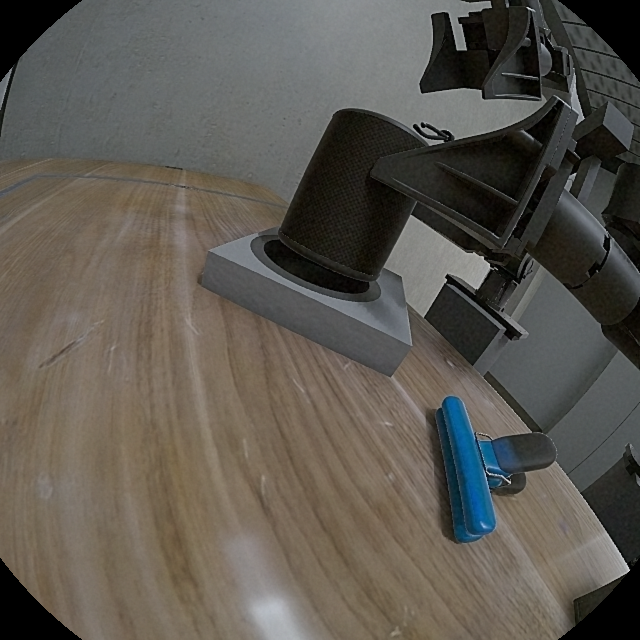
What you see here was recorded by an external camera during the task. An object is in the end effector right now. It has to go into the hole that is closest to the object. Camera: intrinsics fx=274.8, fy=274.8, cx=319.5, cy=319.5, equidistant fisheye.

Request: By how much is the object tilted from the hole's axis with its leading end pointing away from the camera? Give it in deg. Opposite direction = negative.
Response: -6
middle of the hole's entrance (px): (318, 263)
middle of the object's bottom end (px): (326, 257)
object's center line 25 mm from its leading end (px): (341, 226)
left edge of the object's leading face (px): (278, 235)
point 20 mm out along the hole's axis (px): (328, 238)
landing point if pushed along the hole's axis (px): (324, 262)
